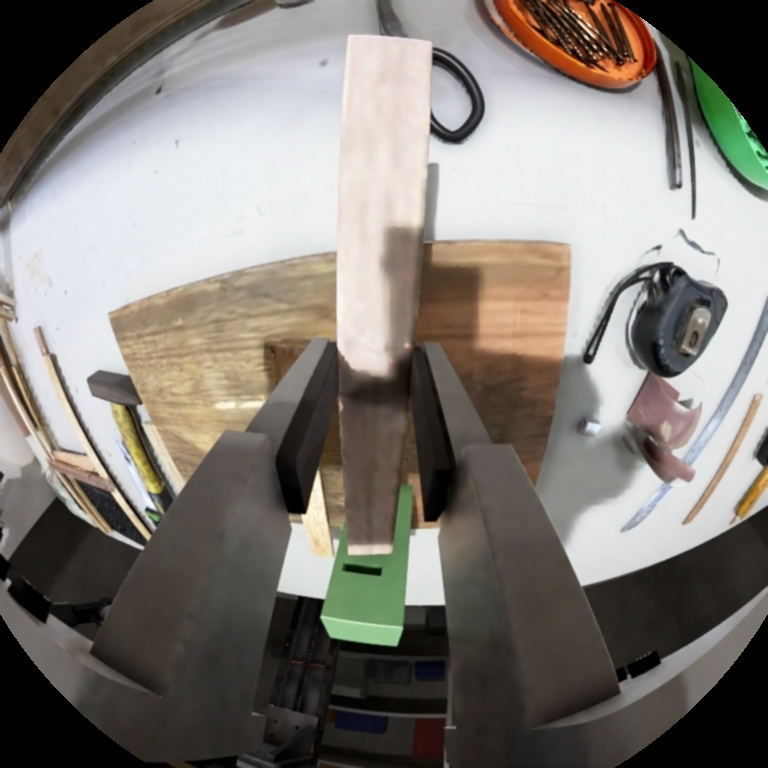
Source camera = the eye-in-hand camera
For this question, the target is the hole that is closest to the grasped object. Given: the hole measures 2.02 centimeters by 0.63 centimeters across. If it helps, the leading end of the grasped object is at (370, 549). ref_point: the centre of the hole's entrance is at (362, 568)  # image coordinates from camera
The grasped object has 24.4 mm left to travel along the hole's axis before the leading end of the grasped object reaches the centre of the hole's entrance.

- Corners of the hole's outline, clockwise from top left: (343, 560), (382, 565), (381, 576), (341, 571)
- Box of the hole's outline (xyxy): [341, 560, 382, 576]
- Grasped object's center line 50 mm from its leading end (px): (371, 474)
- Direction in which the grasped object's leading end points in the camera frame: [-0.04, 0.88, 0.48]
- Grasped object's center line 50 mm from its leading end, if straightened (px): (370, 475)
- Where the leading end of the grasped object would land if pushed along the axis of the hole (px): (370, 572)
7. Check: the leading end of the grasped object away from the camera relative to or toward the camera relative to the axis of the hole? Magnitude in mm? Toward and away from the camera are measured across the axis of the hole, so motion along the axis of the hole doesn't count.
Toward, 2 mm
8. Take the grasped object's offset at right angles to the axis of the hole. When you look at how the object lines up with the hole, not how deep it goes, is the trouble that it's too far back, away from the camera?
No
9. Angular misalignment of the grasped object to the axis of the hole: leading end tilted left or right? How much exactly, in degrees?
Left, 1 deg
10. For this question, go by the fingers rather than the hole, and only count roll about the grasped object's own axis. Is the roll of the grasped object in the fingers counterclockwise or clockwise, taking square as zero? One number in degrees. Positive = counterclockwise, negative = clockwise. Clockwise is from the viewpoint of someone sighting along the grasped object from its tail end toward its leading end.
6
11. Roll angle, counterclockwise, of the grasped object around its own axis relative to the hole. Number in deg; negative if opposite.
11
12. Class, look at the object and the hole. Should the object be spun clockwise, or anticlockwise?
clockwise
